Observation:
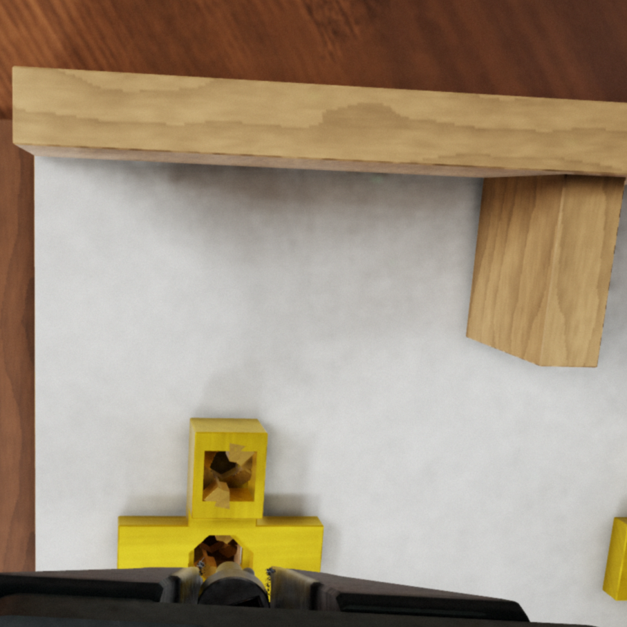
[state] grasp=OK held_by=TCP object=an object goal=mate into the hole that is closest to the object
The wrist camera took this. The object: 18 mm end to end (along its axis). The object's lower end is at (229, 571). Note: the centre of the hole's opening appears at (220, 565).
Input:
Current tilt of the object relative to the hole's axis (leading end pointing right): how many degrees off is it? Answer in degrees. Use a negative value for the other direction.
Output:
+5.2

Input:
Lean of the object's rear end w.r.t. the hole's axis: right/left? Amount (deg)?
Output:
5.2° left

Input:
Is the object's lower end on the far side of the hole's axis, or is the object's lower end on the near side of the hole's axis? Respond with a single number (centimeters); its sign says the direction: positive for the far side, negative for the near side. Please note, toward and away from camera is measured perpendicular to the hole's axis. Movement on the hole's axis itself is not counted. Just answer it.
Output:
-0.55

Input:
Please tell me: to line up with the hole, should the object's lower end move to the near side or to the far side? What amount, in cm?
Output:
0.55 cm to the far side

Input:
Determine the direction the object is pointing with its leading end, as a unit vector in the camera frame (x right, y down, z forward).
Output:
[-0.02, -0.25, 0.97]

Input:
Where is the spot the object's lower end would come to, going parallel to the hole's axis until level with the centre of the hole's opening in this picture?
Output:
(219, 543)

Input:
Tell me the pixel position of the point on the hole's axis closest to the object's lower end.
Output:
(230, 595)
